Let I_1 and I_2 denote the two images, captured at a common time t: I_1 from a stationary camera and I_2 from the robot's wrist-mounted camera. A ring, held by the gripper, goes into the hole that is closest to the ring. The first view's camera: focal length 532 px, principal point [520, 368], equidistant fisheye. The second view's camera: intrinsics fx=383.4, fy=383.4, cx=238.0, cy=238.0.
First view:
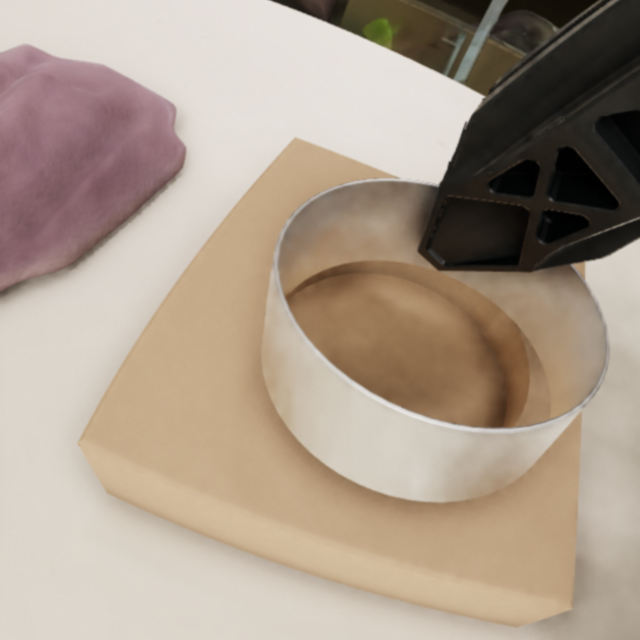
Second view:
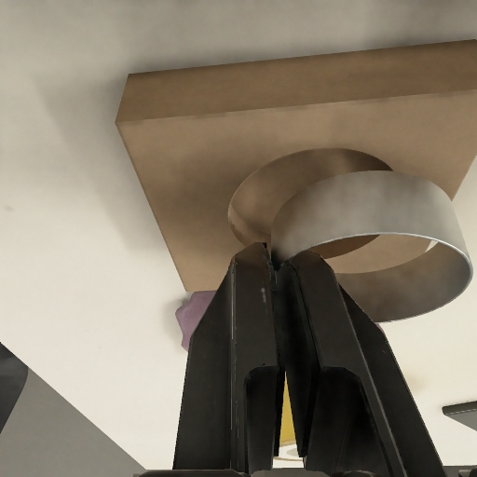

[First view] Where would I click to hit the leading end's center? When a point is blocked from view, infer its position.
[416, 361]
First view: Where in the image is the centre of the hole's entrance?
[403, 338]
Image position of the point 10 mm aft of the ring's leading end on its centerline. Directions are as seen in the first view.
[436, 316]
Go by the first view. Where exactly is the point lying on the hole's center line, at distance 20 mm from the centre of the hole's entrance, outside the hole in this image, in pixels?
[441, 261]
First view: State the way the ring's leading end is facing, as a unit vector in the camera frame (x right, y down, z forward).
[-0.42, 0.62, 0.66]
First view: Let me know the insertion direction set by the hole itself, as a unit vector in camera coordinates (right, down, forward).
[-0.44, 0.54, 0.71]
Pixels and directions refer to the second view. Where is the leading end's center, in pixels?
[357, 231]
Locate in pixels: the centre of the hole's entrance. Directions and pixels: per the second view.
[313, 214]
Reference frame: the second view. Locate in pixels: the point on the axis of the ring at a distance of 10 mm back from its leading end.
[362, 262]
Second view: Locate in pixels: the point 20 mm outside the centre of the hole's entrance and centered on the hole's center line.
[323, 272]
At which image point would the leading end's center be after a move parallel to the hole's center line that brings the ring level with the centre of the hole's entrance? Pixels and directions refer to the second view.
[351, 207]
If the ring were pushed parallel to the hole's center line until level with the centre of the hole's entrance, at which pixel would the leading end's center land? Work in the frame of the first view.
[400, 390]
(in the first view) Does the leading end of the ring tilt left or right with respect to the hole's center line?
Right
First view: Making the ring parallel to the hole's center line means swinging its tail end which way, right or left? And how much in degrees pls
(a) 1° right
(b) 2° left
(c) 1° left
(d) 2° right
d
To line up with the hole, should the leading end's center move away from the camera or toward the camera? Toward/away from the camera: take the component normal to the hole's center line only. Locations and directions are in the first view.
Away
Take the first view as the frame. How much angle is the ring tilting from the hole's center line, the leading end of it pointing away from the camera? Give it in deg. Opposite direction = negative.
-5
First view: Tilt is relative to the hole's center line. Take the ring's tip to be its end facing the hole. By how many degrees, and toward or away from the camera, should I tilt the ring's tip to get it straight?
5 degrees, away from the camera.
